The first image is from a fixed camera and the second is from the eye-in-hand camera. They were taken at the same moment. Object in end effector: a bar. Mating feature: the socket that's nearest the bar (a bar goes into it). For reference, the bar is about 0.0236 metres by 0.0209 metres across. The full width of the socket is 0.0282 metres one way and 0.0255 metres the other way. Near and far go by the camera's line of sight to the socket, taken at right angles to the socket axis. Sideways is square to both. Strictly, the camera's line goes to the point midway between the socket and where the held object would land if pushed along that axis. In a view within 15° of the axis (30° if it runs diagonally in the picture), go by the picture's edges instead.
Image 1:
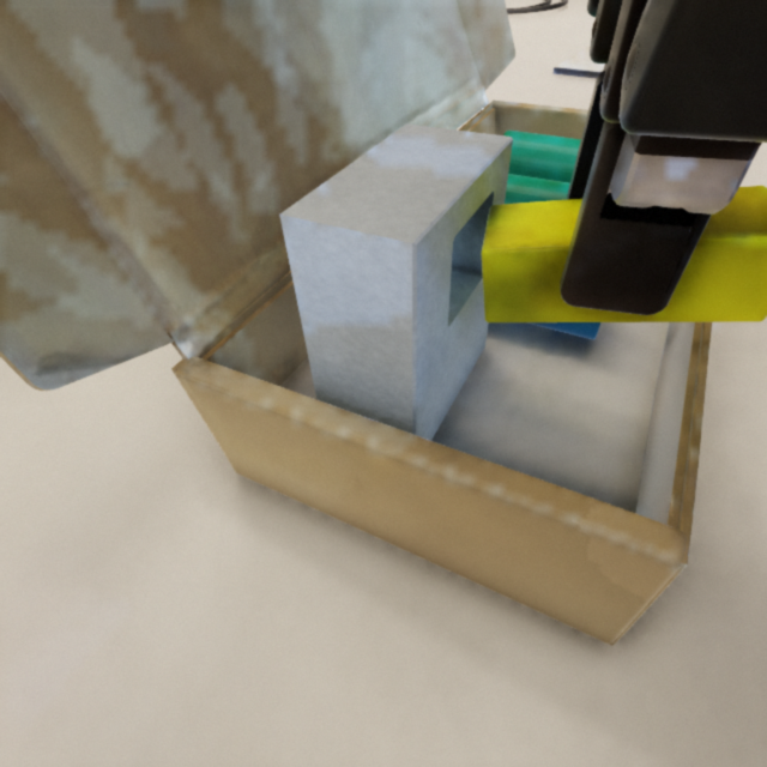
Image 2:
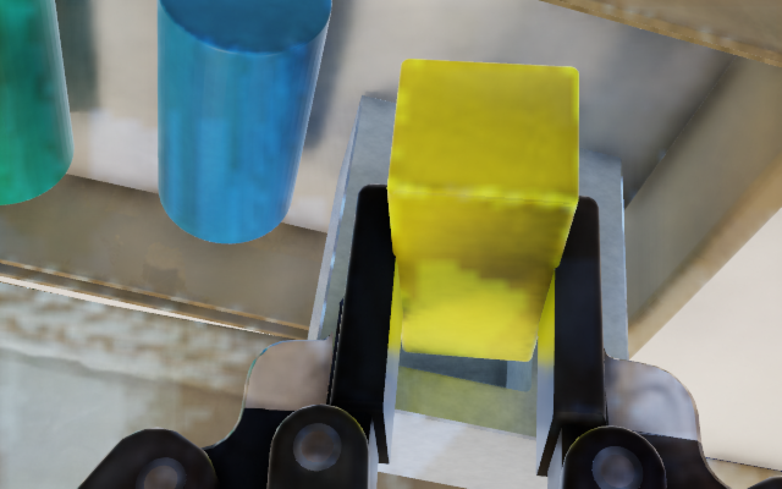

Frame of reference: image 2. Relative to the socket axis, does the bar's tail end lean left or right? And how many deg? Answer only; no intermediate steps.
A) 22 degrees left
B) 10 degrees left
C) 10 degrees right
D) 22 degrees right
B
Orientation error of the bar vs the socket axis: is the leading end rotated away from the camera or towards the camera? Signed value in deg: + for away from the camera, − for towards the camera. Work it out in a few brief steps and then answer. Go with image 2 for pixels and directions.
Leading end at [469, 305]
50 mm back along its center line: [482, 167]
If it were straight, that would be at [571, 138]
The difference has a component of 59.4 px towards the camera
At about 5.29 px/mm, that's 59.4 / 5.29 = 11.2 mm
Its tail end leans asin(11.2 / 50) = 13° that way, so its leading end points away from the camera
=> +13
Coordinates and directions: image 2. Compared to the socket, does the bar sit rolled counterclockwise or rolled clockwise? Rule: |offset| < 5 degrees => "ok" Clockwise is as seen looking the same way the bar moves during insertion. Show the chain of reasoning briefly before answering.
Across its leading end, its midline runs from [406, 301] to [533, 310]
Matched to the socket, that would run from [406, 299] to [532, 312]
So it's rolled about 2° counterclockwise
=> ok
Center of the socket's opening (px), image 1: [471, 259]
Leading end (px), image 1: [487, 263]
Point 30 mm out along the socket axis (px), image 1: [591, 285]
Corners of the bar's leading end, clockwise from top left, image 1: [489, 203], [492, 273], [484, 324], [480, 251]
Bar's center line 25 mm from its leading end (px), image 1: [592, 259]
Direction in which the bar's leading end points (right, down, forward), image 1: [-0.95, -0.03, 0.30]
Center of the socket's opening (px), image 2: [462, 317]
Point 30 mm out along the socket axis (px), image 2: [514, 233]
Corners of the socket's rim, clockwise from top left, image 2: [398, 246], [534, 276], [531, 393], [382, 362]
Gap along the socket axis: 4.4 mm
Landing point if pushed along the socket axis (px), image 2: [462, 316]
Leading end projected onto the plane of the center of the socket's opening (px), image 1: [470, 260]
